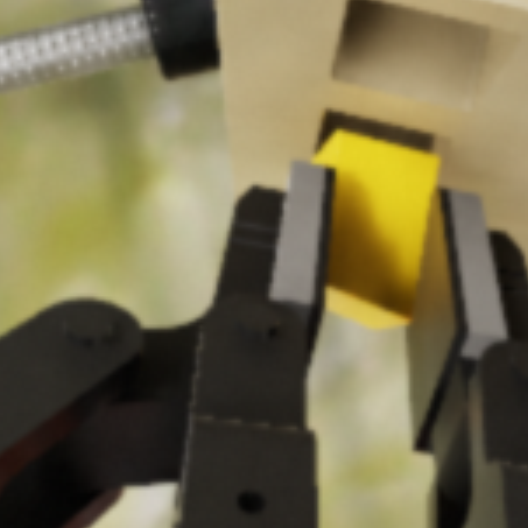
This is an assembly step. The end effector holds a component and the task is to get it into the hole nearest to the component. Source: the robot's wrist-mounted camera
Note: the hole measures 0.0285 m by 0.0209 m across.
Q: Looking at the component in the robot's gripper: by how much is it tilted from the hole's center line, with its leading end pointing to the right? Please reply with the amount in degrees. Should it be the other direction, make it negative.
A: -0.7
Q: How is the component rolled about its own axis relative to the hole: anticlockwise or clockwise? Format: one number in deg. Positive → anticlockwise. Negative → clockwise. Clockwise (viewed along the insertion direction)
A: -7.7
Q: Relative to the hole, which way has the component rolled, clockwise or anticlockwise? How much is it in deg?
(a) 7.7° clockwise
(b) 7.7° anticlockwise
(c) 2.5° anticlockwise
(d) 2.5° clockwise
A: a
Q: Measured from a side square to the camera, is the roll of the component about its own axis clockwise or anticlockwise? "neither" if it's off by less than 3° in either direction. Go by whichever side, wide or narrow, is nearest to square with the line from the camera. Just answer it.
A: clockwise
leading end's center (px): (372, 159)
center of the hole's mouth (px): (378, 149)
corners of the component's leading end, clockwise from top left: (339, 128), (442, 155), (400, 185), (310, 162)
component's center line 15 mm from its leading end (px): (354, 245)
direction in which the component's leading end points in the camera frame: [0.20, -0.97, 0.14]
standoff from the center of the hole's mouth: 2.4 mm
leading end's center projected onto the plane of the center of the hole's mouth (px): (375, 145)
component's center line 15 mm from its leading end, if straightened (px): (353, 244)
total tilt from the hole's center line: 1.8°
